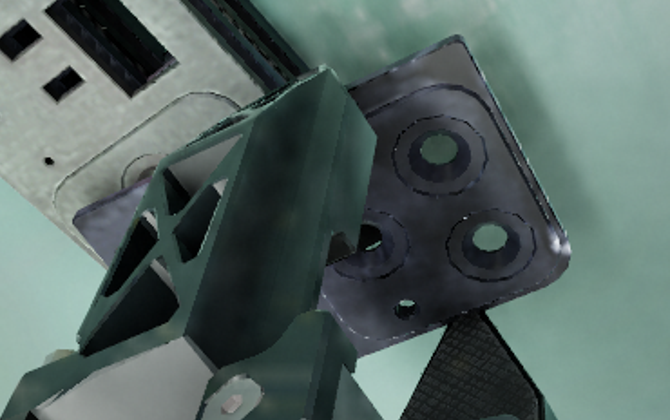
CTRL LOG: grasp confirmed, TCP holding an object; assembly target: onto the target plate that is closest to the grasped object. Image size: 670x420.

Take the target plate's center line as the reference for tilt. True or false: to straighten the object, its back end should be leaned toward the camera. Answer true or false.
false
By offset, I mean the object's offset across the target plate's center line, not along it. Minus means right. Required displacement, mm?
23 mm
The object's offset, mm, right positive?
23 mm
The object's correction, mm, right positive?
-23 mm
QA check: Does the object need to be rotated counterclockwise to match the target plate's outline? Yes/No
Yes
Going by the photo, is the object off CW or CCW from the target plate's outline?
It's off 9° CW.
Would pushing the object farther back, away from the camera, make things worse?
No
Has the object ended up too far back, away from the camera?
No
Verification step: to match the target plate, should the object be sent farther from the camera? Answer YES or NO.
YES
